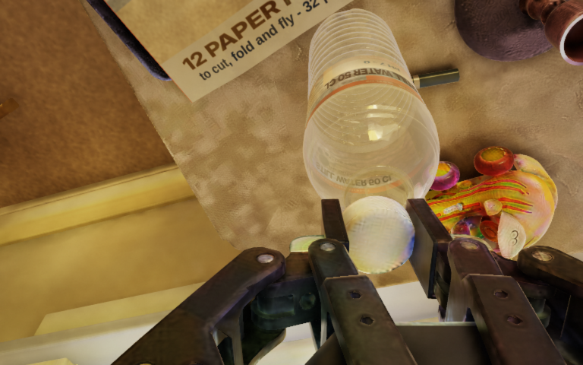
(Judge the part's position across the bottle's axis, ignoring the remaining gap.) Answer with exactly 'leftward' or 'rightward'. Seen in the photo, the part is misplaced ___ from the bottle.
leftward

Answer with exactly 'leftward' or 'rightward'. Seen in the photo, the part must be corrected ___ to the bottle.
rightward

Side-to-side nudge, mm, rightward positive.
3.9 mm

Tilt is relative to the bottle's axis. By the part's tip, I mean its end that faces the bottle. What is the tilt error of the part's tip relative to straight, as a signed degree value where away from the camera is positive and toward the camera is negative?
+12.4°

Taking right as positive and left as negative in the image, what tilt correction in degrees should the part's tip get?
5.3°

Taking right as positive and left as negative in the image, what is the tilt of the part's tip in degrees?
-5.3°

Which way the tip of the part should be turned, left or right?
It should be turned to the right.
